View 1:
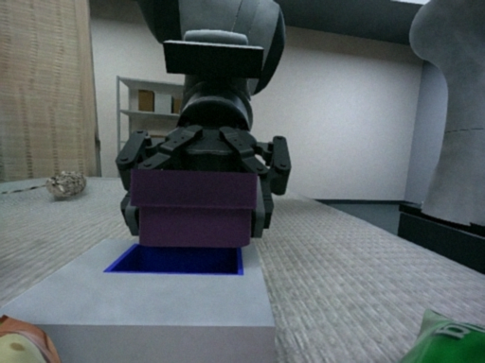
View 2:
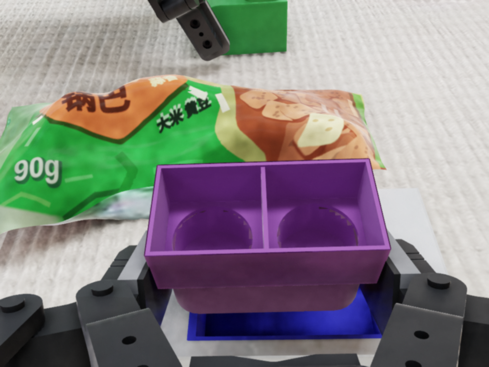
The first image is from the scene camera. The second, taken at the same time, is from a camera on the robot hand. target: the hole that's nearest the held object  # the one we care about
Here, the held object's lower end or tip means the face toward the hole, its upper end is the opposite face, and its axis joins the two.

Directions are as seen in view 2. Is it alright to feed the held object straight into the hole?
No. Swing the held object's upper end 6° to the far side, pivoting on its lower end. Move the held object 9 mm right. Then push it straight in.
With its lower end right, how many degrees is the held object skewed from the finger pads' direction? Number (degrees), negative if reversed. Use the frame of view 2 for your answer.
0
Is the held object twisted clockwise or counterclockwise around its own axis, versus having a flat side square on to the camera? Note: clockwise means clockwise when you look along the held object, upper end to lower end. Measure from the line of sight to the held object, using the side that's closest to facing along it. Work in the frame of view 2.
counterclockwise
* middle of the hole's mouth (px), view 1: (182, 257)
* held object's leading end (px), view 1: (197, 239)
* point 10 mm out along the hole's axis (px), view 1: (182, 241)
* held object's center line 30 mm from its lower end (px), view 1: (199, 187)
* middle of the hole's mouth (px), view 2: (289, 292)
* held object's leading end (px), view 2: (264, 273)
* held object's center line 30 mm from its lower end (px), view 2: (264, 222)
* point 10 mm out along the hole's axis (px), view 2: (290, 276)
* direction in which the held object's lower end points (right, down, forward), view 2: [0.04, 0.63, 0.77]
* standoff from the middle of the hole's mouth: 11 mm
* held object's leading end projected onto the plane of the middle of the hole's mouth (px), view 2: (265, 291)
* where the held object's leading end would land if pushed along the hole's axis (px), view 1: (196, 258)
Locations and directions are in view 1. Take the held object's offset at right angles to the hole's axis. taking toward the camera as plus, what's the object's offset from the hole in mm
+2 mm
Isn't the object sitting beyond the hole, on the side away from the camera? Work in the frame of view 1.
No
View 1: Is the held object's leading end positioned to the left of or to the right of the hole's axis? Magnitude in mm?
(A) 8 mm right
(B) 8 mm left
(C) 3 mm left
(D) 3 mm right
A
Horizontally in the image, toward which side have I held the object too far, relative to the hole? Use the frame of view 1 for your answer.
The right.
